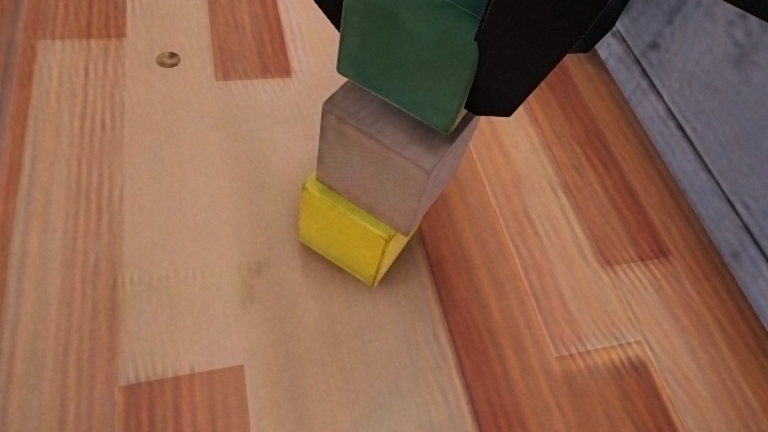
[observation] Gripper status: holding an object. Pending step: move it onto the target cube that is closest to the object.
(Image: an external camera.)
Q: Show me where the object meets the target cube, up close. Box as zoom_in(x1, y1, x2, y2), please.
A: zoom_in(230, 0, 550, 320)
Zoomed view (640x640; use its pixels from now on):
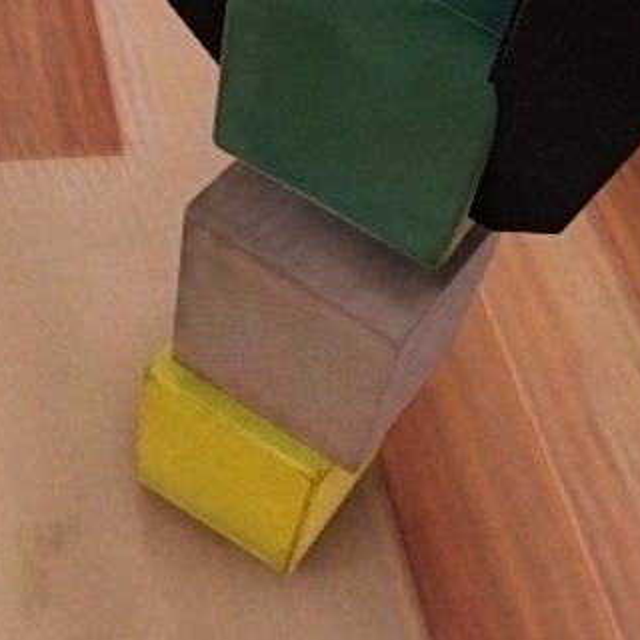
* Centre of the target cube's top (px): [358, 200]
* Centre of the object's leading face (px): [383, 136]
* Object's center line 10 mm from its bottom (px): [404, 64]
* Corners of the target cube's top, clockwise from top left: [181, 205], [318, 79], [521, 194], [405, 341]
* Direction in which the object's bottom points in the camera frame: [-0.16, 0.52, 0.84]
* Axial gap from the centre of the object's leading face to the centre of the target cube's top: 8.2 mm
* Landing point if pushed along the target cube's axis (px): [369, 188]
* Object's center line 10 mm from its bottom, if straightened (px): [404, 64]

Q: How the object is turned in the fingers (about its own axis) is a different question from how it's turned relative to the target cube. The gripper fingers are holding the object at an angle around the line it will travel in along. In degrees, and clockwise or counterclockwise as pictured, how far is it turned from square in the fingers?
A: 2 degrees, counterclockwise

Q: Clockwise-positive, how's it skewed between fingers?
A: -2°

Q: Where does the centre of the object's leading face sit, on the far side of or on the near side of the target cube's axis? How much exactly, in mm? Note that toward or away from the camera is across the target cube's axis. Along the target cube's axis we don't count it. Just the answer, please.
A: 2.3 mm to the far side

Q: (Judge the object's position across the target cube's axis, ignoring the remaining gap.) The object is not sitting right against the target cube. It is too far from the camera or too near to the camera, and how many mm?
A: Too far from the camera, by 2.3 mm.

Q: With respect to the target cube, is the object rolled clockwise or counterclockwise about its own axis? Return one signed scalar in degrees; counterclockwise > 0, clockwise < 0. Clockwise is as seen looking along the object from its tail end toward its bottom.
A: 2

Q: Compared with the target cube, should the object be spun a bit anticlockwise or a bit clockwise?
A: clockwise

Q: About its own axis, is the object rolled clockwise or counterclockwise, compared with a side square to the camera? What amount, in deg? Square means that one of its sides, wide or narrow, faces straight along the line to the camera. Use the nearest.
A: 18 deg clockwise
